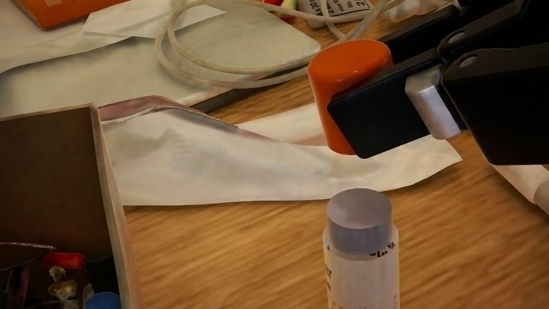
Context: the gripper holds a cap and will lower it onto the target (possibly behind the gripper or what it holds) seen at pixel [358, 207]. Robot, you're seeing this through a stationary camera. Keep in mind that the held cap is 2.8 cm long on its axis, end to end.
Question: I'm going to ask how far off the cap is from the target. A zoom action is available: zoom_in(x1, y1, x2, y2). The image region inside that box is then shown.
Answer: zoom_in(210, 0, 500, 290)
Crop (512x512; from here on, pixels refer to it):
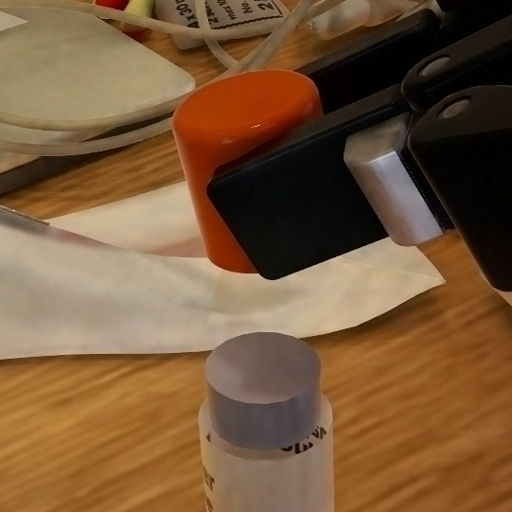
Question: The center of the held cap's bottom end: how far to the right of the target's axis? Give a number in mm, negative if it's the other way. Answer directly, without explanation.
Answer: 3.6
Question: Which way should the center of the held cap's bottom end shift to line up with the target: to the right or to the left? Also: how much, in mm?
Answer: 3.6 mm left
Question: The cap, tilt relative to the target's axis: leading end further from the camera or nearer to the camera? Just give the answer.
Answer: Nearer
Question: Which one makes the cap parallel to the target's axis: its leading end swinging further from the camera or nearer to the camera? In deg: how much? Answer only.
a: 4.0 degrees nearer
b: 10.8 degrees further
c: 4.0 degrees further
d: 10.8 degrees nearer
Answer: c
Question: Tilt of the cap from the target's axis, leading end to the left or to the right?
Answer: Right
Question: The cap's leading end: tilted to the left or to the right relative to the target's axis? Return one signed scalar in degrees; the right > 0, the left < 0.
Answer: 9.8
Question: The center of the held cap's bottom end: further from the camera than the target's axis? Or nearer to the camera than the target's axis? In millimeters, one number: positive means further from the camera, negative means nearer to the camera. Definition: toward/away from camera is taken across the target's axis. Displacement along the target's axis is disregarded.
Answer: 12.9
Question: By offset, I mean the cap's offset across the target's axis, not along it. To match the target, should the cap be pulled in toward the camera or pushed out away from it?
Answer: Pulled in
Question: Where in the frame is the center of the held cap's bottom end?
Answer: [276, 235]
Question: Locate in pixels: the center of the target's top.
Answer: [262, 366]
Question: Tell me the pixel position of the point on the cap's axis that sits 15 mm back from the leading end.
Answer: [258, 163]
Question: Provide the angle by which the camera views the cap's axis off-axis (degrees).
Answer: 61.3
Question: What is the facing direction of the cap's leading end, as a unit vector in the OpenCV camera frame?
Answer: [0.26, 0.84, 0.48]
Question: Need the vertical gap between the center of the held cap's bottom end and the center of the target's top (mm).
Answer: 20.1
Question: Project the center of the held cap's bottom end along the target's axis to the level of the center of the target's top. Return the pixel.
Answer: [279, 324]
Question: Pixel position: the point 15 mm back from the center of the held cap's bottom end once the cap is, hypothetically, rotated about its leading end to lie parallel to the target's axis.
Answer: [273, 164]
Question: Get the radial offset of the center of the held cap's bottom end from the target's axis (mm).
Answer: 13.4
